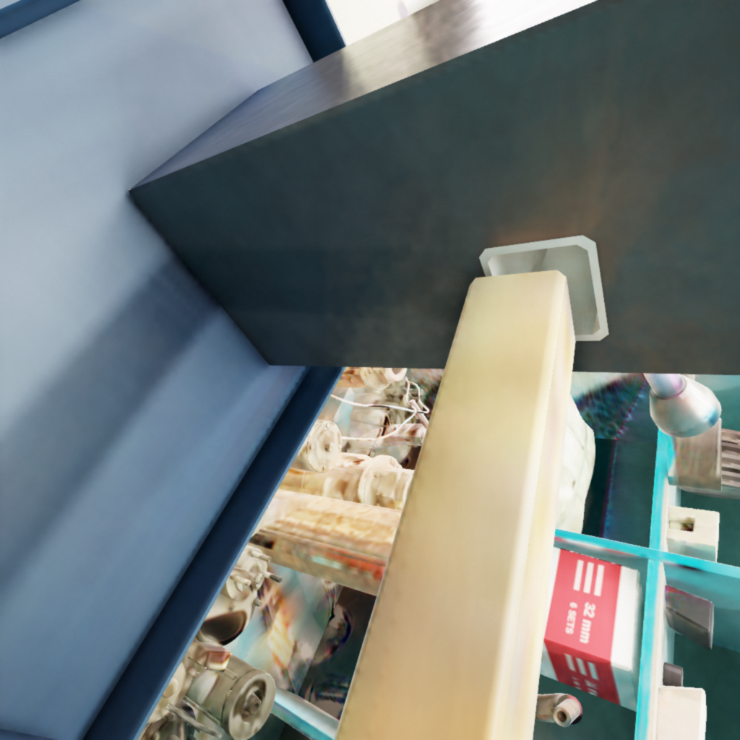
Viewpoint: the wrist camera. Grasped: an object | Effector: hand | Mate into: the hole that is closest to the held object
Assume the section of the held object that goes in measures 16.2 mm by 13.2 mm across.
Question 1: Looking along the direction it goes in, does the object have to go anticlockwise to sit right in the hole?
Yes

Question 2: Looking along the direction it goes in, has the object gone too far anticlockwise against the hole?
No

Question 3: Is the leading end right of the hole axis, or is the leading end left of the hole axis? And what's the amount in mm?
left, 2.2 mm

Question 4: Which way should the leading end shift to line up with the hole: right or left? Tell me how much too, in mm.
right, 2.2 mm

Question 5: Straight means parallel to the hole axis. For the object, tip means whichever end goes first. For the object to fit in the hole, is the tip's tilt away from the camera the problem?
No

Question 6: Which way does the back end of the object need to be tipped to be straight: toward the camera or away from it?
The back end needs to be tipped toward the camera.

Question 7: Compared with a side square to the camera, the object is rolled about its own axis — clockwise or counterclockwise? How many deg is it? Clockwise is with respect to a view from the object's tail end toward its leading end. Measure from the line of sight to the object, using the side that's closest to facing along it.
counterclockwise, 17°

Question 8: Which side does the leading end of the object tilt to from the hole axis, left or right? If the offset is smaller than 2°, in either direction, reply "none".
left

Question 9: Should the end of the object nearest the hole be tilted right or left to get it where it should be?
right

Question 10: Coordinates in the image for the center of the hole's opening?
(544, 296)

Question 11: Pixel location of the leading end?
(524, 307)

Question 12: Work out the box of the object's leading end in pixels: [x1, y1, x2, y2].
[469, 263, 576, 342]

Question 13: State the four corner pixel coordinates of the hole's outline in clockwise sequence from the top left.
(485, 256), (586, 243), (601, 334), (511, 336)

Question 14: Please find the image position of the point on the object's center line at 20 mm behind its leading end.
(502, 418)

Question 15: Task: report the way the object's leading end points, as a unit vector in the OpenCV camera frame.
[0.32, -0.79, 0.53]

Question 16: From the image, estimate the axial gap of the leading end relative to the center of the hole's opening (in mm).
3.6 mm

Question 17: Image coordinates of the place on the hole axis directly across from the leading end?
(539, 311)

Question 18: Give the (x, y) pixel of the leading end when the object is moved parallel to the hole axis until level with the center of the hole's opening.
(529, 292)
